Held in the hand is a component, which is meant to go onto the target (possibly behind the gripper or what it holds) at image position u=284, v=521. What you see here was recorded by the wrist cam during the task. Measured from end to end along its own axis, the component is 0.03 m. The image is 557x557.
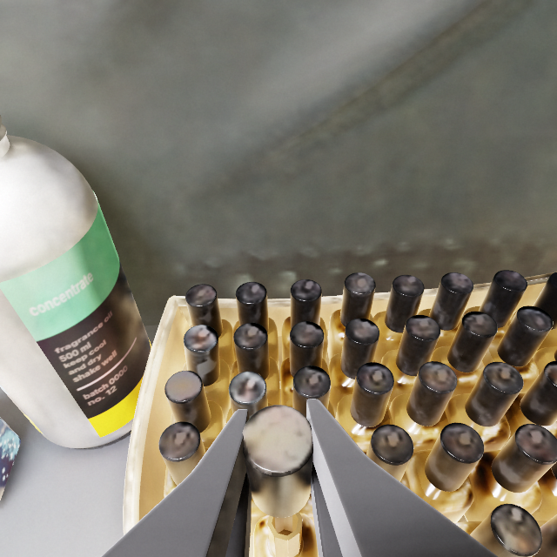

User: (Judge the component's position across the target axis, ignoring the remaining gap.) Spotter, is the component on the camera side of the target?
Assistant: Yes
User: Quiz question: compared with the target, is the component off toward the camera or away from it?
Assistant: Toward it
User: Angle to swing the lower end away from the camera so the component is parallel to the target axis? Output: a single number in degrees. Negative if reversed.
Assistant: -1
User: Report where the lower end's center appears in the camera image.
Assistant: (280, 486)
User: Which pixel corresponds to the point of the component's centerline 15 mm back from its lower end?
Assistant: (279, 463)
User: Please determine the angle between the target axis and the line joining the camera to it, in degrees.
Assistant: 16
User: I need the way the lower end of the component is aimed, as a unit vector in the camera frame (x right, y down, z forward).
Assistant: [0.03, 0.69, 0.72]
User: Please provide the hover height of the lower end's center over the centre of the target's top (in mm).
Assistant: 44
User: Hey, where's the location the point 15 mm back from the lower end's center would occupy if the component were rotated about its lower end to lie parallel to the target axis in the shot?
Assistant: (279, 462)
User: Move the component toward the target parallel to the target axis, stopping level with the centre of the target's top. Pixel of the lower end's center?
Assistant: (282, 535)
